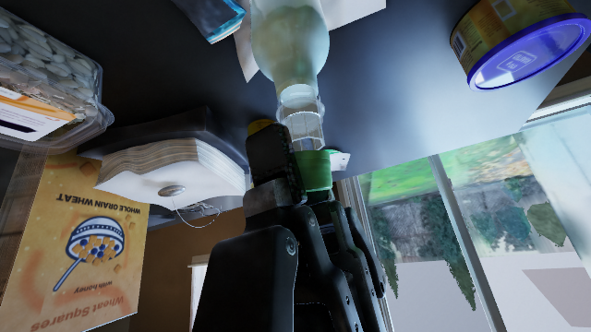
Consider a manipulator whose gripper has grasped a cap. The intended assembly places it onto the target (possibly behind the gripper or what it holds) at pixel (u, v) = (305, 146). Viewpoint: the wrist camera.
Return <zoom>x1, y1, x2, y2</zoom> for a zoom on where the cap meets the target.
<zoom>230, 110, 330, 210</zoom>
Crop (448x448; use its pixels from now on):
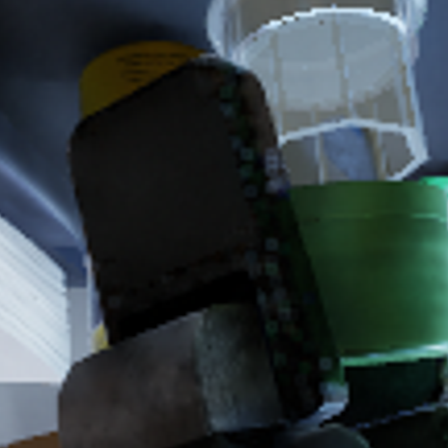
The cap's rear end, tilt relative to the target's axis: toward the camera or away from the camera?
Away
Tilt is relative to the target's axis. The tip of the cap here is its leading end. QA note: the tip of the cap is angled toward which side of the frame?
Right
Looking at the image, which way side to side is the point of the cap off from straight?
Right
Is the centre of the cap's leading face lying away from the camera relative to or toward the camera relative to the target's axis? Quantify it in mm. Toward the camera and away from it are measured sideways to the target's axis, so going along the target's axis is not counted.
0.4 mm toward
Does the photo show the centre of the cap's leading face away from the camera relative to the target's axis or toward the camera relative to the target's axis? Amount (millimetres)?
0.4 mm toward
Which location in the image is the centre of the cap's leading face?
[329, 207]
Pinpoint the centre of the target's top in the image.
[338, 163]
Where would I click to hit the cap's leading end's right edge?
[447, 194]
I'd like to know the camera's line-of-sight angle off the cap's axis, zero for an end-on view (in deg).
79
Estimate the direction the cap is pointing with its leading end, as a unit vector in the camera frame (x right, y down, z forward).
[-0.09, -0.98, 0.15]
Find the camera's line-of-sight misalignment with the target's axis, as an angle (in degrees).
64
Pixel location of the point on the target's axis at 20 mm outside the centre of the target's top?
[363, 331]
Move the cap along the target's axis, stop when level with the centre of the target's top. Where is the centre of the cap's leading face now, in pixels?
[323, 164]
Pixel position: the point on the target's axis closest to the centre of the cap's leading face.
[344, 206]
